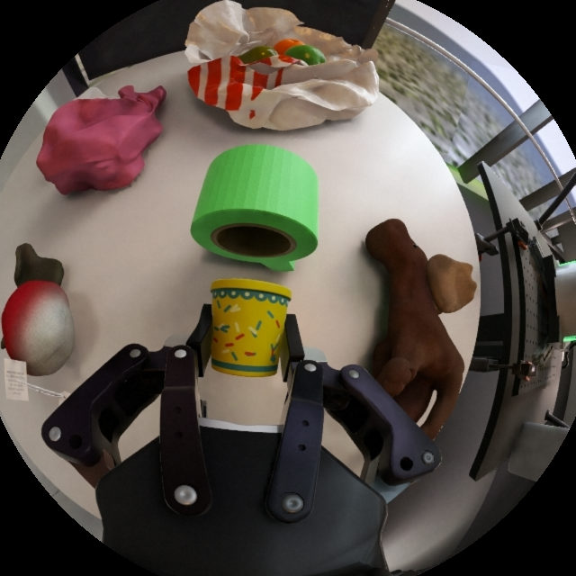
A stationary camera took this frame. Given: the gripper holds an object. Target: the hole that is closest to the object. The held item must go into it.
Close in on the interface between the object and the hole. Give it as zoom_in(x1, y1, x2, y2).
zoom_in(150, 210, 380, 440)
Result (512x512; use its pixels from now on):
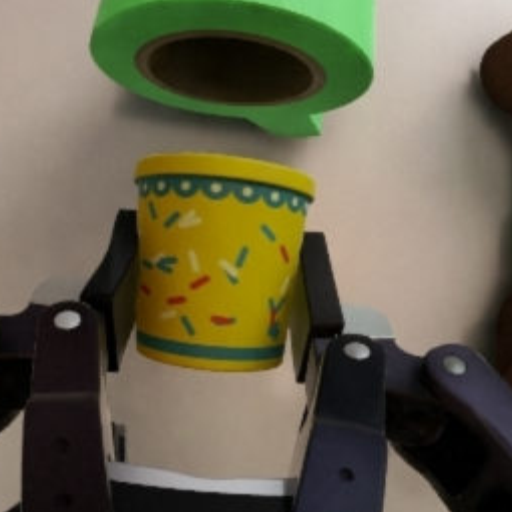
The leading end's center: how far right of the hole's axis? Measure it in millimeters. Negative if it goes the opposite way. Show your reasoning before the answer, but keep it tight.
Leading end at (225, 175), hole at (229, 74)
Gap along the axis ≈ 30.9 mm
Pushed straight in, it lands at (238, 66)
Its miss has a component of 7.6 px right
Scale that way ≈ 3.52 px/mm
Offset = 7.6 / 3.52 = 2.2 mm
Final answer: +2.2
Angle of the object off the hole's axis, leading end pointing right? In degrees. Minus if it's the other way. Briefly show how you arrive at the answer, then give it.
Leading end at (225, 175)
30 mm back along its center line: (213, 291)
If it were straight, that would be at (214, 291)
The difference has a component of 1.0 px left
At about 3.94 px/mm, that's 1.0 / 3.94 = 0.3 mm
Its tail end leans asin(0.3 / 30) = 1° that way, so its leading end points right
Final answer: +1
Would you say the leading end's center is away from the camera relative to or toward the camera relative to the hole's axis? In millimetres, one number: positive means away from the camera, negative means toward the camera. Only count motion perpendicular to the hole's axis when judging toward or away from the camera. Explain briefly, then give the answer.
Leading end at (225, 175), hole at (229, 74)
Gap along the axis ≈ 30.9 mm
Pushed straight in, it lands at (238, 66)
Its miss has a component of 8.8 px toward the camera
Scale that way ≈ 1.36 px/mm
Offset = 8.8 / 1.36 = 6.5 mm
Final answer: -6.5
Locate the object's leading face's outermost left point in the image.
(136, 165)
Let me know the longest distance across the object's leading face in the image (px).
180 px
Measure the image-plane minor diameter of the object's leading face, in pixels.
35 px
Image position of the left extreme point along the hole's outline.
(147, 65)
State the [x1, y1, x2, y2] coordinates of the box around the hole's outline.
[147, 36, 313, 102]
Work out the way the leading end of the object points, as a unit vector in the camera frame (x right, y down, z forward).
[0.08, -0.97, 0.21]
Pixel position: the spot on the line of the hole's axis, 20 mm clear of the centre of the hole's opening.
(221, 140)
